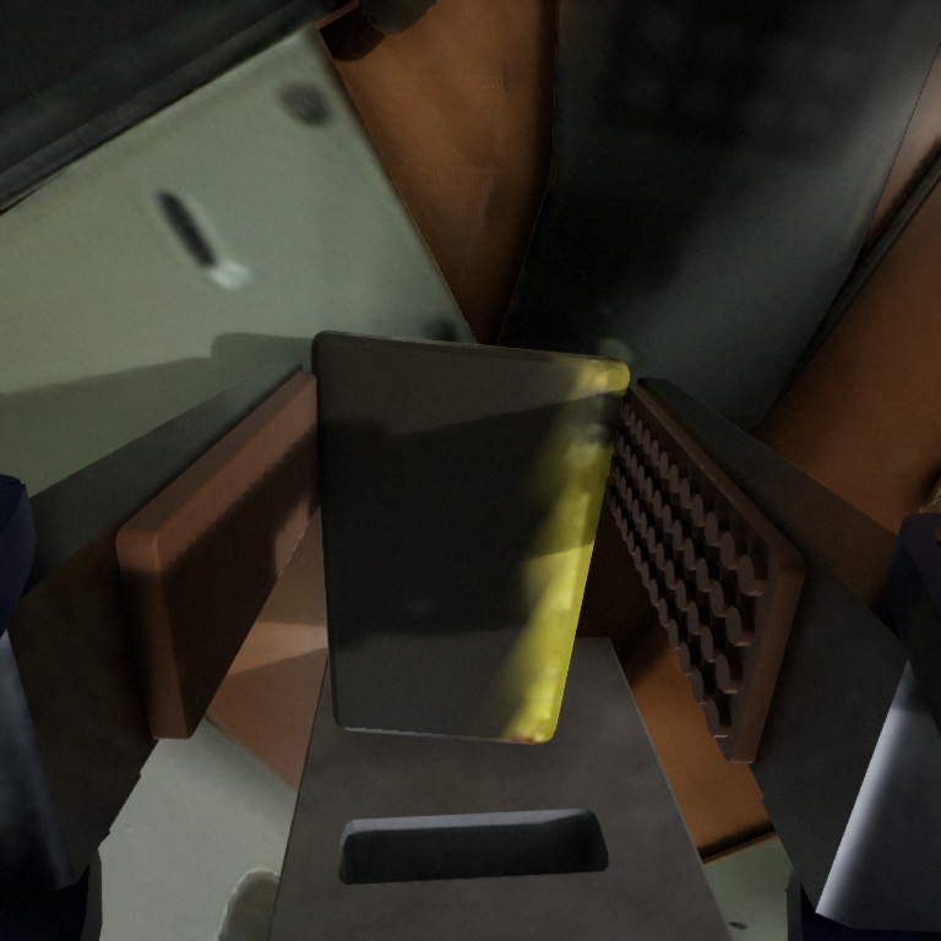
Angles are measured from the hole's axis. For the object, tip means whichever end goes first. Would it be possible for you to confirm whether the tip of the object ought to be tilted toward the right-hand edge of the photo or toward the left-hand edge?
It ought to be tilted toward the right-hand edge.
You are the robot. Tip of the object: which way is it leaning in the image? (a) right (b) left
b
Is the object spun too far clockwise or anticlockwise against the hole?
clockwise
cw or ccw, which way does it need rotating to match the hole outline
ccw
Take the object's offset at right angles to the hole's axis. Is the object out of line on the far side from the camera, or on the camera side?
On the far side from the camera, 8.0 mm.
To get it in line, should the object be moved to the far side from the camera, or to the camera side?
To the camera side, 8.0 mm.
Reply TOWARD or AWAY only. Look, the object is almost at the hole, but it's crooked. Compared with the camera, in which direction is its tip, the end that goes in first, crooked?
TOWARD
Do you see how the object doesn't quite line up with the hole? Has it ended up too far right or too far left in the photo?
It's ended up too far left.
